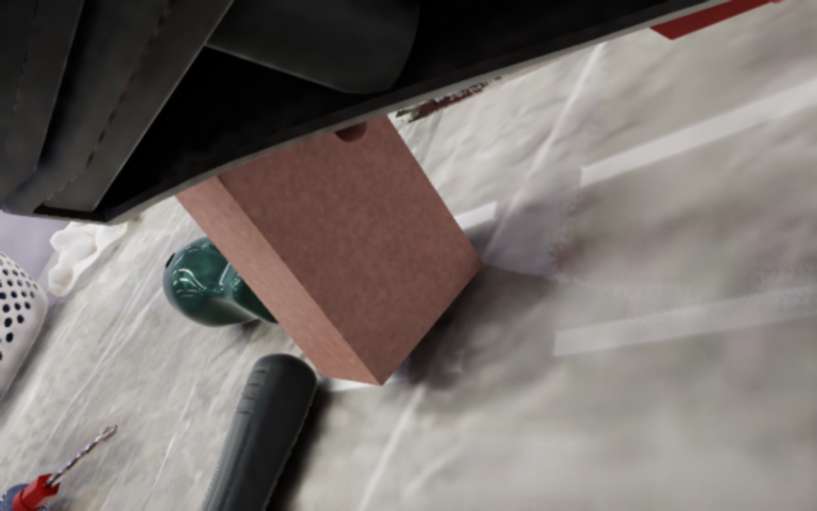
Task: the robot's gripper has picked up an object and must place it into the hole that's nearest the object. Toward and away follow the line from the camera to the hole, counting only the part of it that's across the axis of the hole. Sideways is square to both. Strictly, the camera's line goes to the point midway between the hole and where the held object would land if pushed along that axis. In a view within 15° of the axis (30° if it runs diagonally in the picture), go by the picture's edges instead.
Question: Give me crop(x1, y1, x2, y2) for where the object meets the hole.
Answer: crop(280, 50, 450, 220)
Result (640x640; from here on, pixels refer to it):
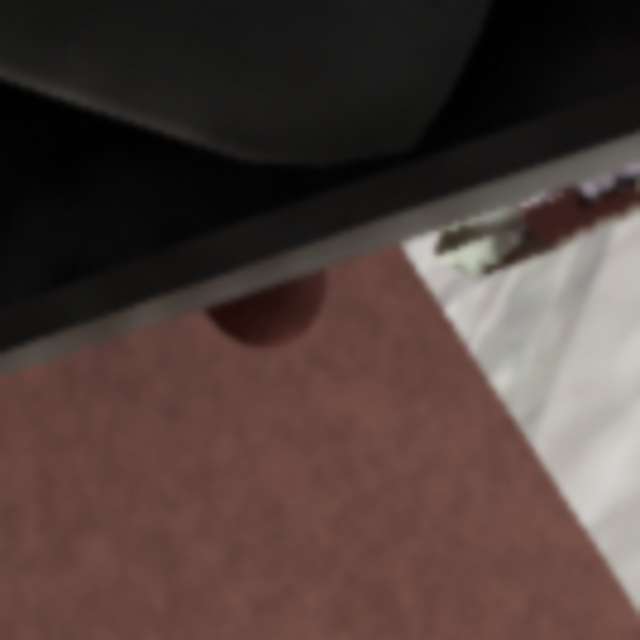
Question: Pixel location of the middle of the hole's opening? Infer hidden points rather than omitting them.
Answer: [257, 264]
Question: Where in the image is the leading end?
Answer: [441, 253]
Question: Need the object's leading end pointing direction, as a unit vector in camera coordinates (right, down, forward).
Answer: [-0.60, 0.10, 0.79]
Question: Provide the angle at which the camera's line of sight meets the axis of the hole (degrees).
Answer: 35
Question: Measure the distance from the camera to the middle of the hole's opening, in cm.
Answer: 15.6 cm
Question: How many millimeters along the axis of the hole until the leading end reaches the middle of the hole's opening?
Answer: 15.6 mm
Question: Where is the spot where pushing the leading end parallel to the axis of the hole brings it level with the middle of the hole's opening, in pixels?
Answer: [287, 308]
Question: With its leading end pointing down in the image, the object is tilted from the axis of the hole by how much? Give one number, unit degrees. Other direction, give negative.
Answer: 3
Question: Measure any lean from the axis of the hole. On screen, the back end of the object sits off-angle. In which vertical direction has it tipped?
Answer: Up
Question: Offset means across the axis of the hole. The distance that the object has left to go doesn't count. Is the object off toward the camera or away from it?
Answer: away
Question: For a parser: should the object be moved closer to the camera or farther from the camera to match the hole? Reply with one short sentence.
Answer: It should be moved closer to the camera.
